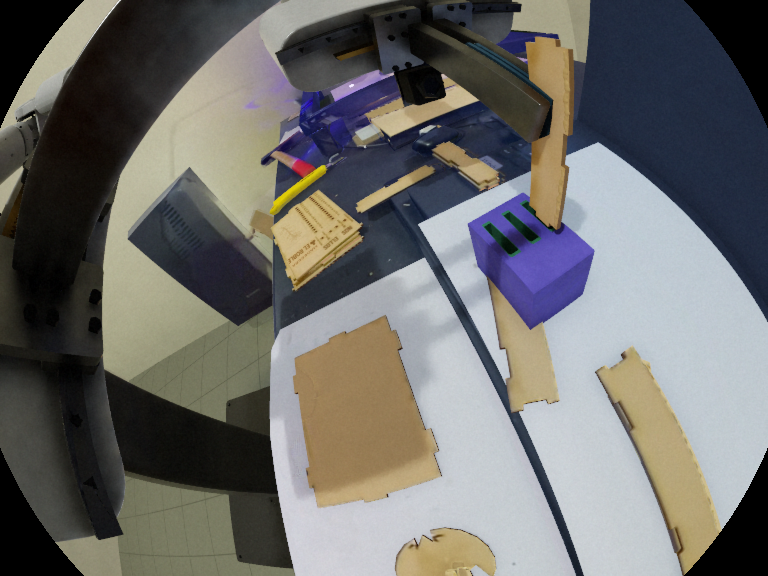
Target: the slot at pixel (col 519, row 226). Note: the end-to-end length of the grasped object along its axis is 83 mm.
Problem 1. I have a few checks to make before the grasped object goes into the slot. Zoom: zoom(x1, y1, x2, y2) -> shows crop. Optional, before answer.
zoom(400, 70, 620, 290)
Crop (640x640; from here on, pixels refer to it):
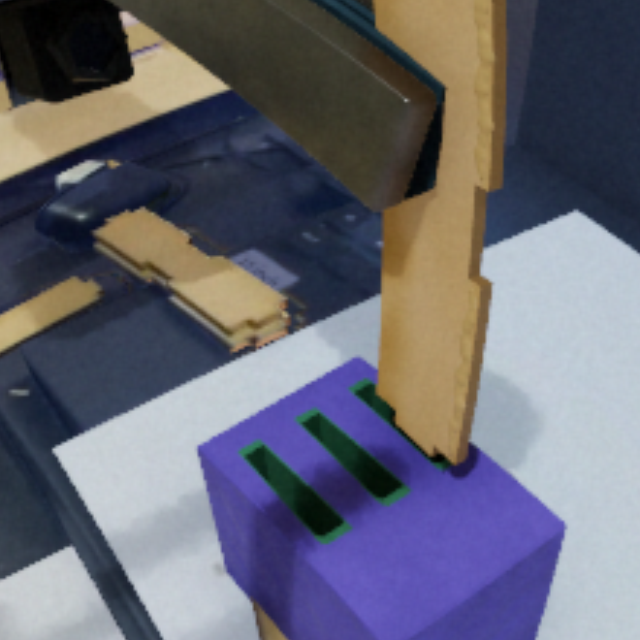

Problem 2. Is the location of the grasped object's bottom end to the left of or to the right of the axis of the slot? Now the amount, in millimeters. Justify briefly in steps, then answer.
Leading end at (418, 437), slot at (348, 454)
Gap along the axis ≈ 3.2 mm
Pushed straight in, it lands at (418, 450)
Its miss has a component of 70.0 px to the right
Scale that way ≈ 5.69 px/mm
Offset = 70.0 / 5.69 = 12.3 mm
=> Right, 12.3 mm

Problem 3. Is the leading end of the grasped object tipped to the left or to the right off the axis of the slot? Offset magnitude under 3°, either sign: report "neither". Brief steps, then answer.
Leading end at (418, 437)
50 mm back along its center line: (438, 151)
If it were straight, that would be at (404, 160)
The difference has a component of 37.1 px to the right
At about 7.35 px/mm, that's 37.1 / 7.35 = 5.0 mm
Its upper end leans asin(5.0 / 50) = 6° that way, so its leading end points to the left
=> Left

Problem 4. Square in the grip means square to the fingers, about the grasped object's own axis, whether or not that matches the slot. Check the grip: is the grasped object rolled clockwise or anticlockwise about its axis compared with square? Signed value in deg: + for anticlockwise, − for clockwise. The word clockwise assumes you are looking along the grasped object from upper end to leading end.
-4

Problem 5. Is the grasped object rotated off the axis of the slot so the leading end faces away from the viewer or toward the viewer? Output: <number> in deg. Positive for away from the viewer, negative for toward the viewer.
-4

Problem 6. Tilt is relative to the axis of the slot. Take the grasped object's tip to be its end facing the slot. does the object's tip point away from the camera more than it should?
no
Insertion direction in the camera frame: [0.39, 0.55, 0.74]
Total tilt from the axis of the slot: 7°
